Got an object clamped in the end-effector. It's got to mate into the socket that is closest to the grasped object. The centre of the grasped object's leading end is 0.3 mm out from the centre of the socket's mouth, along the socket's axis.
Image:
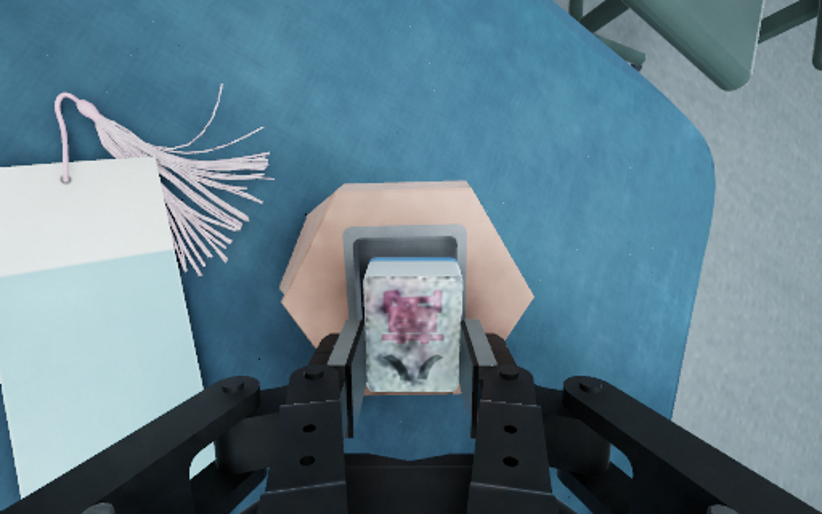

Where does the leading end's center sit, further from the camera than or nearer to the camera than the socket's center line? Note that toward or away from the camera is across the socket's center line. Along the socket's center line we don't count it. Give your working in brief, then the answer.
Leading end at x=413, y=311, socket at x=406, y=300
Gap along the axis ≈ 0.3 mm
Pushed straight in, it lands at x=413, y=311
Its miss has a component of 10.9 px further from the camera
Scale that way ≈ 2.44 px/mm
Offset = 10.9 / 2.44 = 4.5 mm
Final answer: further
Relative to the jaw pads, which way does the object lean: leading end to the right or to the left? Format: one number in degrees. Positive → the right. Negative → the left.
0
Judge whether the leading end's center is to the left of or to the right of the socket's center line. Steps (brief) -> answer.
Leading end at x=413, y=311, socket at x=406, y=300
Gap along the axis ≈ 0.3 mm
Pushed straight in, it lands at x=413, y=311
Its miss has a component of 7.0 px to the right
Scale that way ≈ 2.64 px/mm
Offset = 7.0 / 2.64 = 2.7 mm
Final answer: right
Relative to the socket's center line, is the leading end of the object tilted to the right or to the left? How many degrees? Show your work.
Leading end at x=413, y=311
20 mm back along its center line: x=413, y=335
If it were straight, that would be at x=412, y=335
The difference has a component of 0.5 px to the right
At about 2.96 px/mm, that's 0.5 / 2.96 = 0.2 mm
Its tail end leans asin(0.2 / 20) = 1° that way, so its leading end points to the left
Final answer: 1° left
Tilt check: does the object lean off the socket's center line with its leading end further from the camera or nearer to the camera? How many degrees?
0°
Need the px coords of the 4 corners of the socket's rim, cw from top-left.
x=352, y=238, x=457, y=235, x=457, y=357, x=360, y=359
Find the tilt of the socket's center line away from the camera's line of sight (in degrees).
22
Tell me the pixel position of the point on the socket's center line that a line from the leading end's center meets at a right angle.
x=406, y=300
